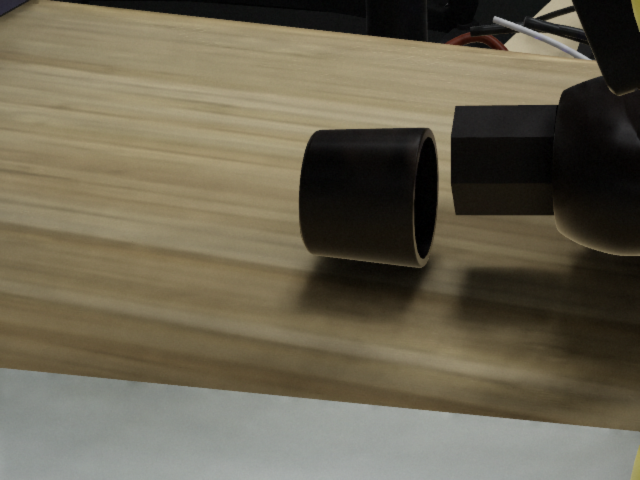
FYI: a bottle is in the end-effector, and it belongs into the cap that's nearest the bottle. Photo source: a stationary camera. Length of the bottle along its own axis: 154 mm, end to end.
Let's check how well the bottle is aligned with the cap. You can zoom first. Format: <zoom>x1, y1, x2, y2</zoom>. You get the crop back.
<zoom>290, 0, 640, 350</zoom>
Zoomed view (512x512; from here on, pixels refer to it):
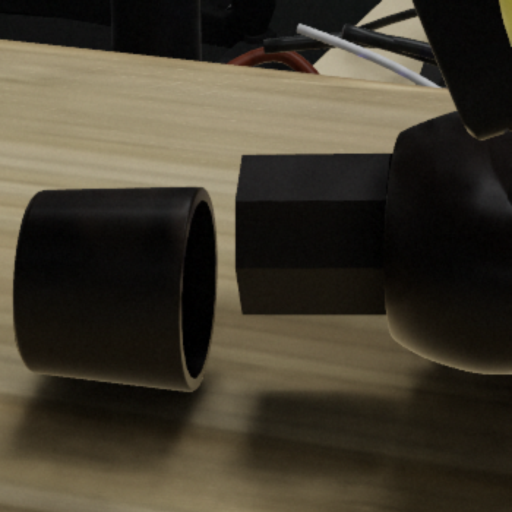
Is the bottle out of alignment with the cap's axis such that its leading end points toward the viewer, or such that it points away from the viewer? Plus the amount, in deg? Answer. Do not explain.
toward, 1°
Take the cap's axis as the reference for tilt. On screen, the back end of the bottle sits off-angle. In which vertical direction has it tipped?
Up
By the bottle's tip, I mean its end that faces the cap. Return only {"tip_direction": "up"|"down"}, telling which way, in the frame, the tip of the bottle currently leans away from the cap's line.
{"tip_direction": "down"}
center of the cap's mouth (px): [199, 289]
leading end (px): [247, 234]
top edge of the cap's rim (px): [203, 199]
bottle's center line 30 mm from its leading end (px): [444, 234]
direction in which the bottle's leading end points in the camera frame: [-0.98, 0.00, 0.21]
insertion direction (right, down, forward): [-0.97, -0.05, 0.23]
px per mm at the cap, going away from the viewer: 1.2
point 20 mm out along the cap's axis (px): [328, 296]
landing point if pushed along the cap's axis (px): [202, 232]
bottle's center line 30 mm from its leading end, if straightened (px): [443, 243]
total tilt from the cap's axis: 3°
